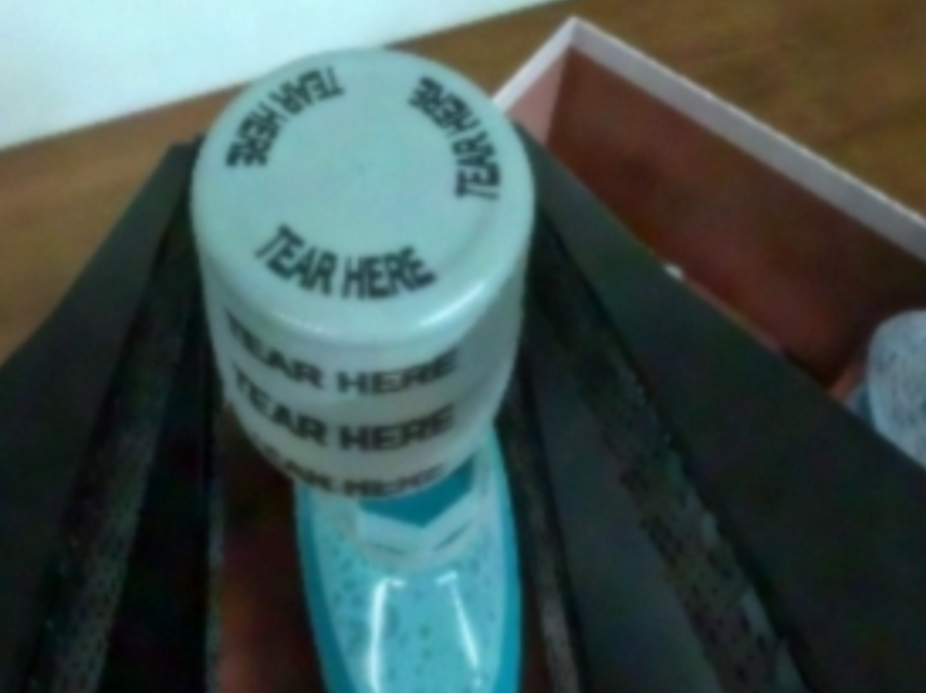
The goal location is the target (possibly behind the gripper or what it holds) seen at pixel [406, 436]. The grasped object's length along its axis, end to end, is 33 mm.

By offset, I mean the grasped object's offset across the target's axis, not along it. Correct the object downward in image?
No
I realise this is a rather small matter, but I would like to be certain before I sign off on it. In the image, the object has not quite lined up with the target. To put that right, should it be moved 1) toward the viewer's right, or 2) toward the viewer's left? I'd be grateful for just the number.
1
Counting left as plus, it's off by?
6 mm
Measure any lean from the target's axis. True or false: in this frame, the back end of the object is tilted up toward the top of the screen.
True
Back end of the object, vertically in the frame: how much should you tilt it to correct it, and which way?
5°, down
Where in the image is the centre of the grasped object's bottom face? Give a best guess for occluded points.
(364, 341)
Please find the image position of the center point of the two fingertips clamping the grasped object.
(351, 160)
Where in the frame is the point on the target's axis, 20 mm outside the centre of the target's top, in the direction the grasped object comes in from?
(409, 390)
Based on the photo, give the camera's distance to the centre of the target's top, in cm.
15.5 cm
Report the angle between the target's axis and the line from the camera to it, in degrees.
16°
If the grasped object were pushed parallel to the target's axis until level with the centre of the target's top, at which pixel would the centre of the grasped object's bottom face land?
(367, 464)
